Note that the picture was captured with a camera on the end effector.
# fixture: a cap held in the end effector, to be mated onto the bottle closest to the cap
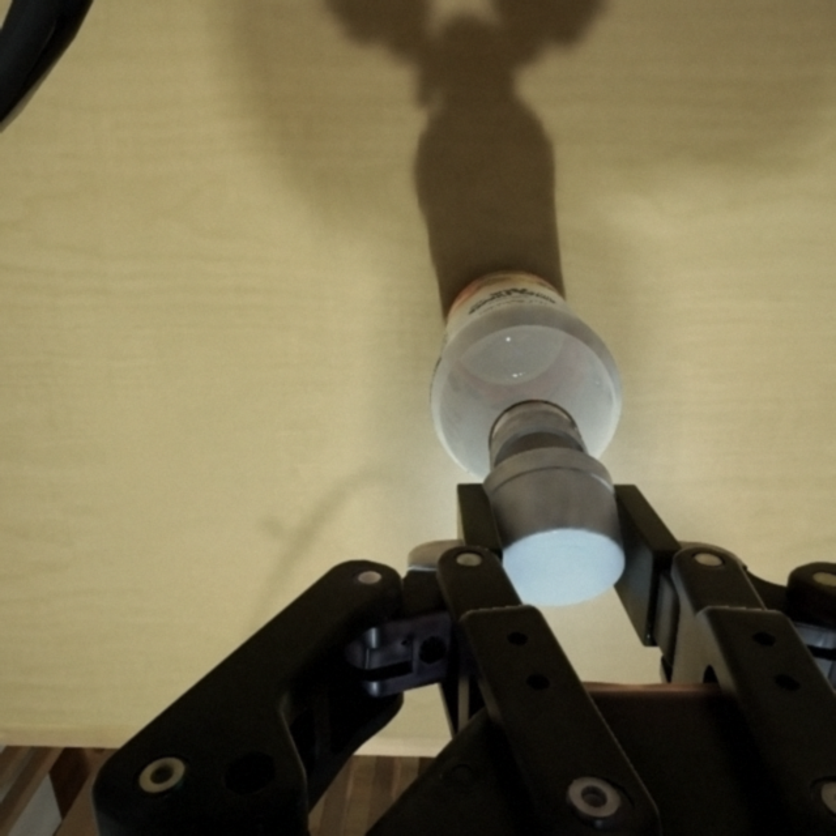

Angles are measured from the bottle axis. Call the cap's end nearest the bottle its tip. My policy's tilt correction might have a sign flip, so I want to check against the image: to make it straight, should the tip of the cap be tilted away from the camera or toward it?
The tip should be tilted away from the camera.

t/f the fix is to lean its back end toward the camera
true

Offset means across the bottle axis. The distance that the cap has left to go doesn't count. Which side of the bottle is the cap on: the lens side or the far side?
the far side

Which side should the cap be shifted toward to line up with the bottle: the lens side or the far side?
the lens side
